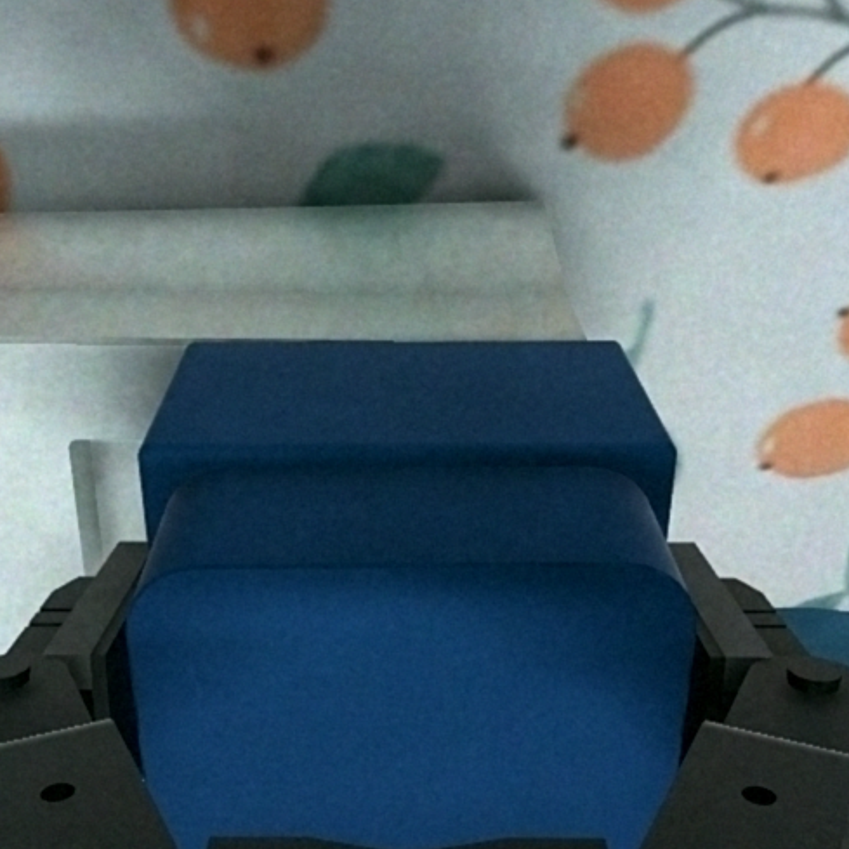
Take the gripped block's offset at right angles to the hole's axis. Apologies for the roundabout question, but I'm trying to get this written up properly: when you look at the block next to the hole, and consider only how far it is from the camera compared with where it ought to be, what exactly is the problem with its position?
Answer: It's too close to the camera

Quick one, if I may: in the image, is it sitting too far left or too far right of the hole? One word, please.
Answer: right

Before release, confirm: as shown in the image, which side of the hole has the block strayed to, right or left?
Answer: Right
